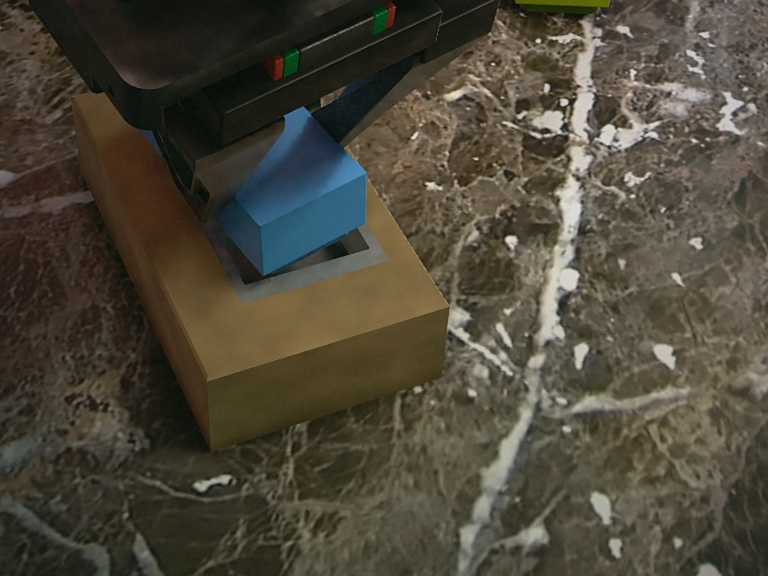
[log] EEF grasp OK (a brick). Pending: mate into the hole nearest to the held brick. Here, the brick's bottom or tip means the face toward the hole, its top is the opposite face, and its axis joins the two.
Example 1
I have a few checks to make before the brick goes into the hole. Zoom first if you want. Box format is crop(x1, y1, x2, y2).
crop(80, 0, 490, 410)
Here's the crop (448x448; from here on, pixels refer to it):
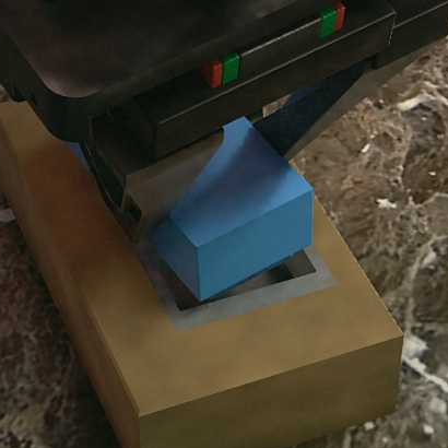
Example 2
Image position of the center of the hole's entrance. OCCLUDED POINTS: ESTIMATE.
(197, 200)
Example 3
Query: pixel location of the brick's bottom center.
(185, 204)
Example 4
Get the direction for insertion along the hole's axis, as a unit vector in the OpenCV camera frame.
[-0.05, 0.68, 0.73]
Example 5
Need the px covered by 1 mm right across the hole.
4.1
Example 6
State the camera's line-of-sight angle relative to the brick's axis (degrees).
43°
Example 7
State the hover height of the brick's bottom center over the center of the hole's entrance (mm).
1.8 mm
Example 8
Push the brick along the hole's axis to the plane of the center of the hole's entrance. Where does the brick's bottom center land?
(185, 209)
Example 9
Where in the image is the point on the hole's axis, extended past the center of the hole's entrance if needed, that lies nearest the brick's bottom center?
(197, 194)
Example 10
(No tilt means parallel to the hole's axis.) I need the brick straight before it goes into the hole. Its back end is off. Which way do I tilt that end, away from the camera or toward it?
Away from the camera.
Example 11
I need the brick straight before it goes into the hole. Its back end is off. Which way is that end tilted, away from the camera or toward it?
Toward the camera.
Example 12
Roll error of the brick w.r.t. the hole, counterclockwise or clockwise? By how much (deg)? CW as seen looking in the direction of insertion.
counterclockwise, 11°
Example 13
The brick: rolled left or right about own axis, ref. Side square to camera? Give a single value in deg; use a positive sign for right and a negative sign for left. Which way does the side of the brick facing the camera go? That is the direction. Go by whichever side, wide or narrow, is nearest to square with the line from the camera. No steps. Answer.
29
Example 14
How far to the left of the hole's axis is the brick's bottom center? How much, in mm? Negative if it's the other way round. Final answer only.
3.0
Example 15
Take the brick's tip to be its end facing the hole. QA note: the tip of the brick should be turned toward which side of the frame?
Left
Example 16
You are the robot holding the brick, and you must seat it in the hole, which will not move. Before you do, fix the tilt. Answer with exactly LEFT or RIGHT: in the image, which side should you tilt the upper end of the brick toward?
RIGHT
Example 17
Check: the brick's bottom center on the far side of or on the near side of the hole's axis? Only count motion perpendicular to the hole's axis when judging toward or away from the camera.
near side
